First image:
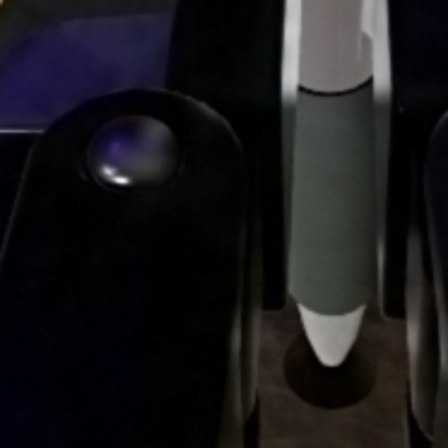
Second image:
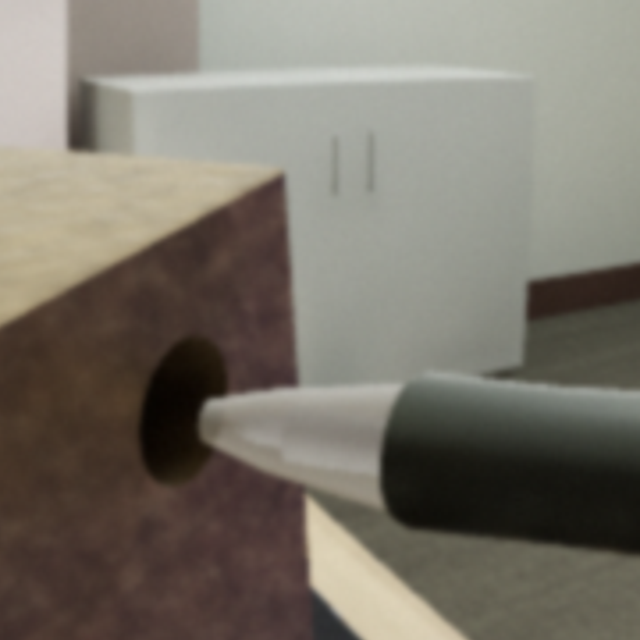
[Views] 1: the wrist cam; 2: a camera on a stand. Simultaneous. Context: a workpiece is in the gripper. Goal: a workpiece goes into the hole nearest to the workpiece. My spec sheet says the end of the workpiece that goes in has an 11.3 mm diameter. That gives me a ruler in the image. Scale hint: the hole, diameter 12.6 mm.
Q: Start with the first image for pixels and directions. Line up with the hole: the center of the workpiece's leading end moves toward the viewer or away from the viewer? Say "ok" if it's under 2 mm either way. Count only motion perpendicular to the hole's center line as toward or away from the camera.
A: ok

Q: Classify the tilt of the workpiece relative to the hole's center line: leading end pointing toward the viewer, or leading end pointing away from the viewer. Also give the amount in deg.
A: away, 4°
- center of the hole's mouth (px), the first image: (330, 366)
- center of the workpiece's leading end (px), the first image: (331, 353)
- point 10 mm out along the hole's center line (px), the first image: (331, 319)
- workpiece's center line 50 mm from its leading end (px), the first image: (333, 92)
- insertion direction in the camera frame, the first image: [0.04, 0.78, 0.63]
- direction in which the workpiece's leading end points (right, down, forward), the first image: [0.05, 0.73, 0.68]
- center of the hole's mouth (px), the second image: (186, 412)
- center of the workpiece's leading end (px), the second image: (210, 421)
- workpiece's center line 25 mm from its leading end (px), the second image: (514, 461)
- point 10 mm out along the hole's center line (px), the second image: (294, 436)
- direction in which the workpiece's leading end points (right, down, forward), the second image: [-0.85, -0.02, 0.52]
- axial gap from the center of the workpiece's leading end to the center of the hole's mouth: 2.4 mm
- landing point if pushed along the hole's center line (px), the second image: (186, 415)
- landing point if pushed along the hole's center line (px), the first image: (331, 364)

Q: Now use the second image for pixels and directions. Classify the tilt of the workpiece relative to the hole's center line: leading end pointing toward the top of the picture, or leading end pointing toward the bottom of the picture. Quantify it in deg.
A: down, 4°
